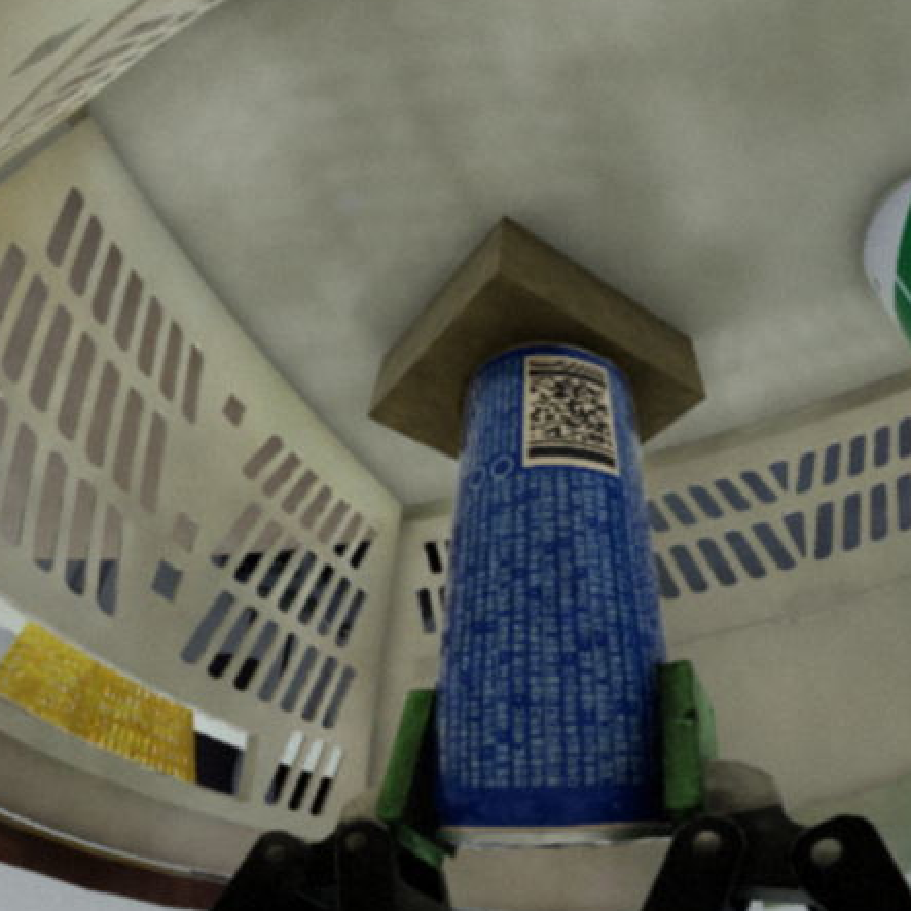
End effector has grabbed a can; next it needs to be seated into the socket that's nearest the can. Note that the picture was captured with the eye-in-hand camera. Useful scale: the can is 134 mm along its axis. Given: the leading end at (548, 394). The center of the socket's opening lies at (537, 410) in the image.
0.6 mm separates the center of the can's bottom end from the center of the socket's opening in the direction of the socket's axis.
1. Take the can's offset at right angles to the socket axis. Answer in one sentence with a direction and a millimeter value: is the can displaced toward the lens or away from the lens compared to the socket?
It is displaced 8.4 mm toward the lens.
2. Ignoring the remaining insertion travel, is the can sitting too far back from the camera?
No.
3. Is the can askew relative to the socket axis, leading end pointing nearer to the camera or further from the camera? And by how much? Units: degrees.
Further, 1 deg
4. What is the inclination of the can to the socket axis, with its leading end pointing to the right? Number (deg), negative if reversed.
0
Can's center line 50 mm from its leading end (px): (551, 528)
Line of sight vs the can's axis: 47 deg
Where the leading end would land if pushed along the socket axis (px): (548, 393)
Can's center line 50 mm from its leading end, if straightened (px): (550, 529)
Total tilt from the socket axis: 1 deg
